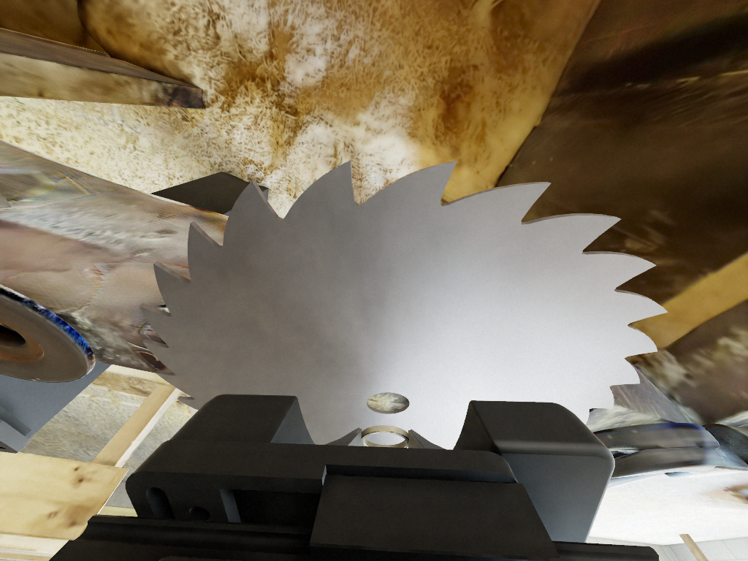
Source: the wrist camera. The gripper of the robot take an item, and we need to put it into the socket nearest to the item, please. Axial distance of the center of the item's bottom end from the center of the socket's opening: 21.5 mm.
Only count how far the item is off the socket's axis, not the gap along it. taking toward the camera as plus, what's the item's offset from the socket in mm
+3.7 mm

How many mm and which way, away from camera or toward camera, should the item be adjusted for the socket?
3.7 mm away from the camera.

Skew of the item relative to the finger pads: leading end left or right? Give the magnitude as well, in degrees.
Can't tell exactly from this view: somewhere between 20° left and 23° right. A closer look or another angle would help.

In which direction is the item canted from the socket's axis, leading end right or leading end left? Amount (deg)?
1° right
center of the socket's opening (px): [387, 403]
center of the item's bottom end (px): [385, 436]
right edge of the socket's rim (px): [409, 403]
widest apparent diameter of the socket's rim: 43 px
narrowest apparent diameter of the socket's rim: 21 px
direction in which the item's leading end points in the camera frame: [0.04, -0.56, 0.83]
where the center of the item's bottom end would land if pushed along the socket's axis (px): [384, 401]
